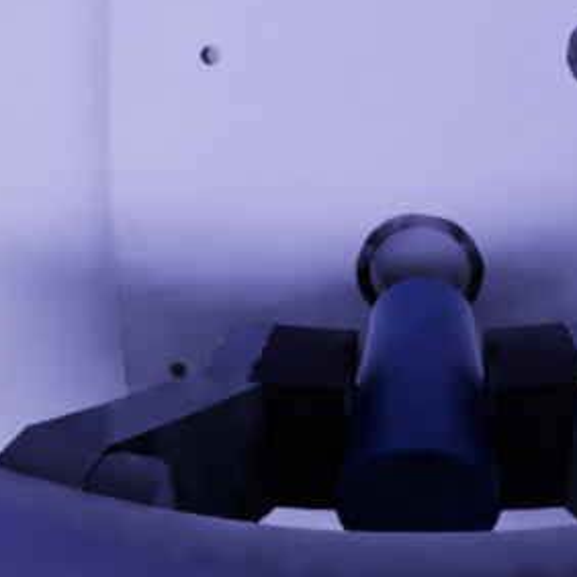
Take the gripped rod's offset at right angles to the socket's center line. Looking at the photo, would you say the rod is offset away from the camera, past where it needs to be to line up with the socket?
Yes

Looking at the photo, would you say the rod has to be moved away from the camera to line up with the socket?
No
